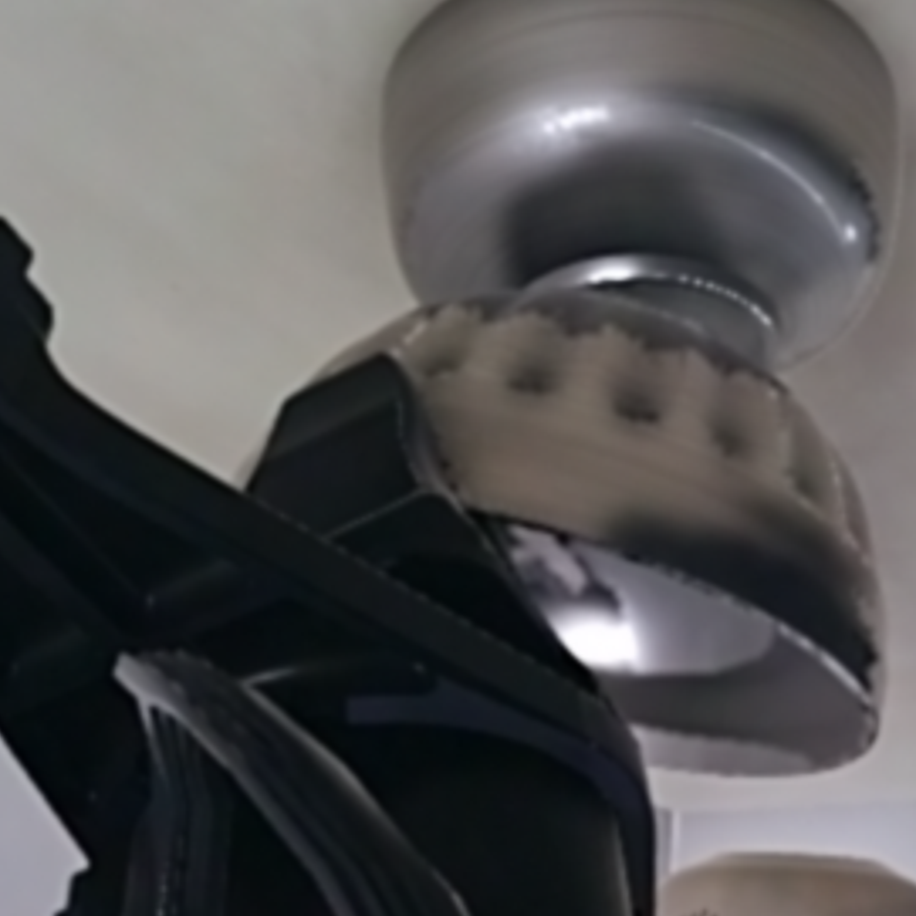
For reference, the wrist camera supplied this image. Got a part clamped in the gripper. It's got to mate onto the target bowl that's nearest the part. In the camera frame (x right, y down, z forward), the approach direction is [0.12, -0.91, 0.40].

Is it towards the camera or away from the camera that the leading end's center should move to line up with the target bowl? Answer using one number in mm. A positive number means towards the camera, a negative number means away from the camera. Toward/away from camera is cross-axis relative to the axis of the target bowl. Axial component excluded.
-18.2

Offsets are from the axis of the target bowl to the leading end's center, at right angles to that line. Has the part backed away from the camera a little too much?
No

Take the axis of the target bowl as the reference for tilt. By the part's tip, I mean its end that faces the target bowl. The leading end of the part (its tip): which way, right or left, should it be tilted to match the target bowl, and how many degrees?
Left, 13°

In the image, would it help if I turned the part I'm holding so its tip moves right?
No
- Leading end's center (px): (619, 378)
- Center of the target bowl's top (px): (642, 354)
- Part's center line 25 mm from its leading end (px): (590, 478)
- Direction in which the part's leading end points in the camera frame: [0.35, -0.87, 0.36]
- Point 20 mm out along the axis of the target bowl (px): (642, 429)
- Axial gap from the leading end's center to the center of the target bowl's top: 16.9 mm
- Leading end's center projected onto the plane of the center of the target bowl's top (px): (620, 312)
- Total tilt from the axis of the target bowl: 13 degrees
